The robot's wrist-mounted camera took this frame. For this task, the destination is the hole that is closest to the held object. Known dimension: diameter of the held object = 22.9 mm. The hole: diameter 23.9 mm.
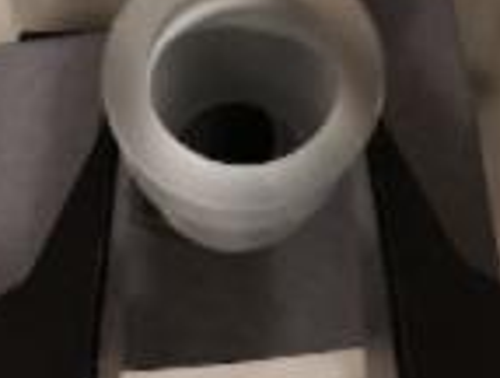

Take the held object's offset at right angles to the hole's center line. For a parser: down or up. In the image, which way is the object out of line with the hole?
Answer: down
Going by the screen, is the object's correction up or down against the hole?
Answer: The correction is up on the screen.
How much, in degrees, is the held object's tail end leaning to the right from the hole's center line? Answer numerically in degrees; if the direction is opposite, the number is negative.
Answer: 9
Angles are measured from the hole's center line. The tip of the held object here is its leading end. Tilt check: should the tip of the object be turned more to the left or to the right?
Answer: right
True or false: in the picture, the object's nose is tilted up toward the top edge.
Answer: False
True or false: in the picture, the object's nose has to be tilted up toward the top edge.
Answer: True
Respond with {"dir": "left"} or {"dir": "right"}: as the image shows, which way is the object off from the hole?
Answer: {"dir": "right"}
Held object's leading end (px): (236, 166)
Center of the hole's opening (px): (190, 144)
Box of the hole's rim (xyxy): [107, 63, 275, 227]
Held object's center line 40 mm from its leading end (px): (243, 76)
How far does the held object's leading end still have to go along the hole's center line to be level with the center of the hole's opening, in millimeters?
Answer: Unclear from nearly end-on: probably 20 to 36 mm. A look from the side would settle it.
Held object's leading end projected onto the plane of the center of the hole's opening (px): (259, 189)
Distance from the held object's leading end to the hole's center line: 11.8 mm
